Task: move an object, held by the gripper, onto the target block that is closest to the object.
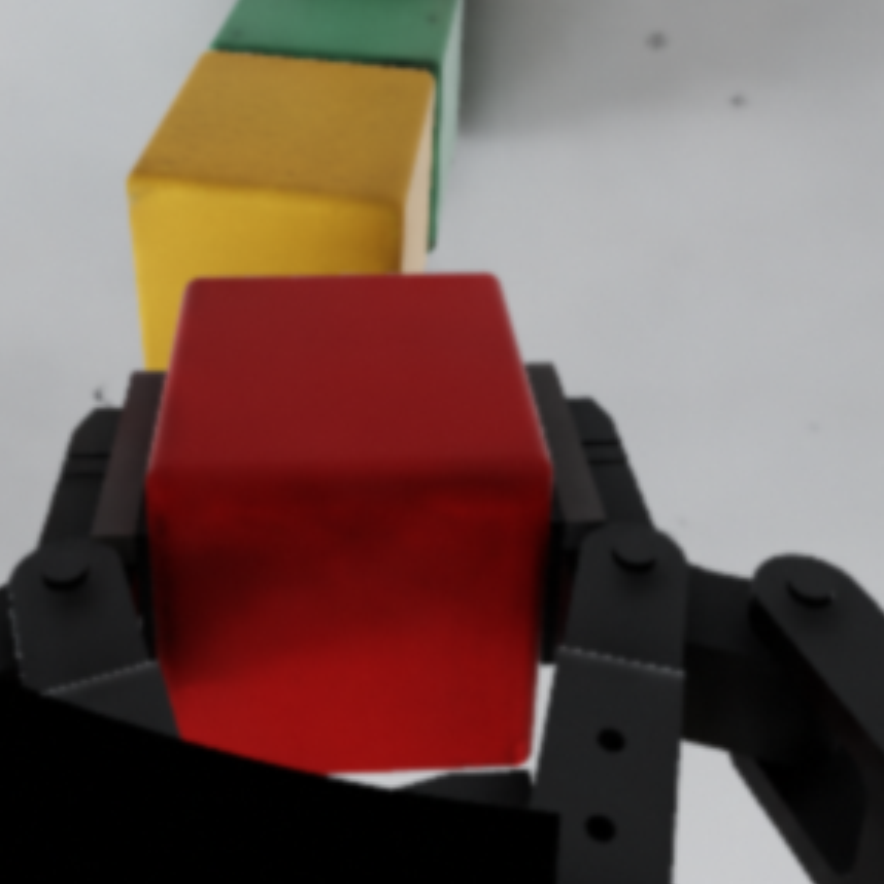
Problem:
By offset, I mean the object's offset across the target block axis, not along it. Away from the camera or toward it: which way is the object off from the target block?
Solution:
toward

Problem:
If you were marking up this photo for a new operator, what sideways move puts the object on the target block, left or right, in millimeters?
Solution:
Left, 17 mm

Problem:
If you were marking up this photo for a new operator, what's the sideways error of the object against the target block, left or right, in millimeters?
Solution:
Right, 17 mm

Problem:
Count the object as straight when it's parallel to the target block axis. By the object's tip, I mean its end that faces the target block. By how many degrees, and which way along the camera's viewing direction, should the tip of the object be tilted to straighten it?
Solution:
12° toward the camera

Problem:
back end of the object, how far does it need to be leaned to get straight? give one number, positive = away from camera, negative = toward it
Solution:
+12°

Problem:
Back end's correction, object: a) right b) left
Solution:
b
